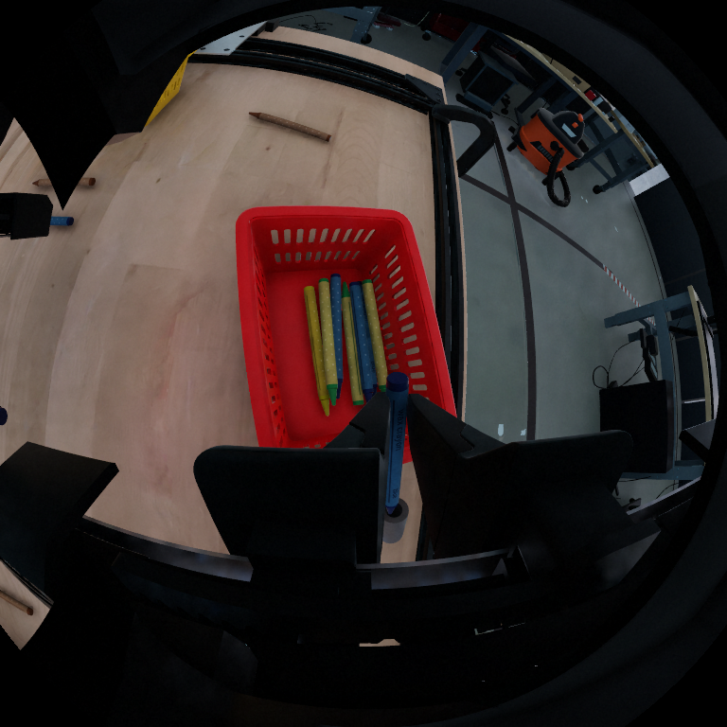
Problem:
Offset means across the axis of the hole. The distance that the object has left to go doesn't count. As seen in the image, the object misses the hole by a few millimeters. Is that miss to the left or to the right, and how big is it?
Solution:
To the left, 1.9 mm

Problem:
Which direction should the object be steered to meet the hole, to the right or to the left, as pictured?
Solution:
It should be steered to the right.

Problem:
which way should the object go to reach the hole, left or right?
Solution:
right

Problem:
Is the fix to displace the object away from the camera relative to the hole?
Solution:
Yes

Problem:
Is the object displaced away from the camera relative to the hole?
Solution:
No

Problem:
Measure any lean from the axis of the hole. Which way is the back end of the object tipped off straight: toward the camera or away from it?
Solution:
The back end is tipped away from the camera.

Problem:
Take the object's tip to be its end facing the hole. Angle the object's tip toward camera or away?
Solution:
away

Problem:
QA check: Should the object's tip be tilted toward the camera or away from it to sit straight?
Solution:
The tip should be tilted 6° away from the camera.
